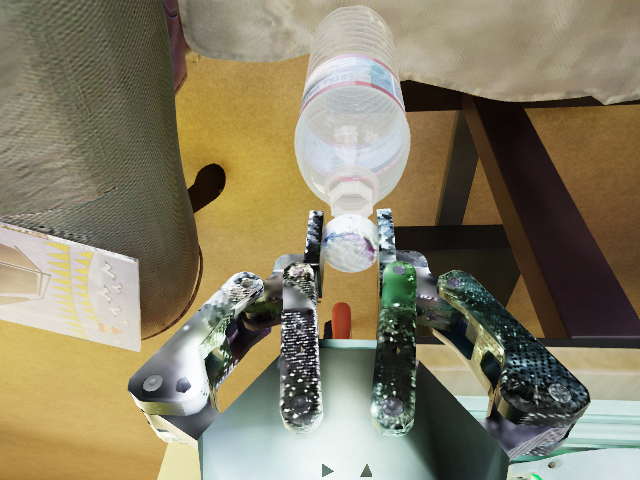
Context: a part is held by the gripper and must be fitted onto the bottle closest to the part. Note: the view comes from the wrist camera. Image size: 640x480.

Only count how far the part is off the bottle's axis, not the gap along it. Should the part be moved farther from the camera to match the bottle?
No
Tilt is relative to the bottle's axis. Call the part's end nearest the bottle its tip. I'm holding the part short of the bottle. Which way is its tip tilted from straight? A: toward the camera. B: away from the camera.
B
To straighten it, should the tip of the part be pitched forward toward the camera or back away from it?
The tip should be pitched forward toward the camera.
